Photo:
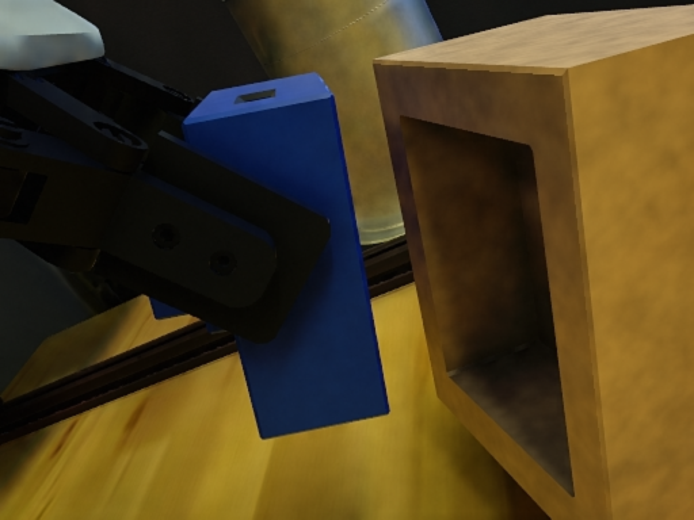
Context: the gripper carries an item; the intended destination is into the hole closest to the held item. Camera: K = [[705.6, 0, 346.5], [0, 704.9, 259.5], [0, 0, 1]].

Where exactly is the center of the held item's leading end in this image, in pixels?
(351, 228)
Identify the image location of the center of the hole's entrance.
(478, 289)
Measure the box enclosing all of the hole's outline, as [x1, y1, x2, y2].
[398, 114, 575, 500]
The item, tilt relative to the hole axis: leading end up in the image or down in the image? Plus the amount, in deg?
Down, 7°
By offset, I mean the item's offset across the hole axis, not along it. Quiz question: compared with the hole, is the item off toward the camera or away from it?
Away from it
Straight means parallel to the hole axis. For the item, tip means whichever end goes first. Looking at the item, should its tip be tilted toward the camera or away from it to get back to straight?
away
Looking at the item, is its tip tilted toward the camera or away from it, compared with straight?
toward
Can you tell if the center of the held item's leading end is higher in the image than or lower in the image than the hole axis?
Higher
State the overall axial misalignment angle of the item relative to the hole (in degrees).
13°
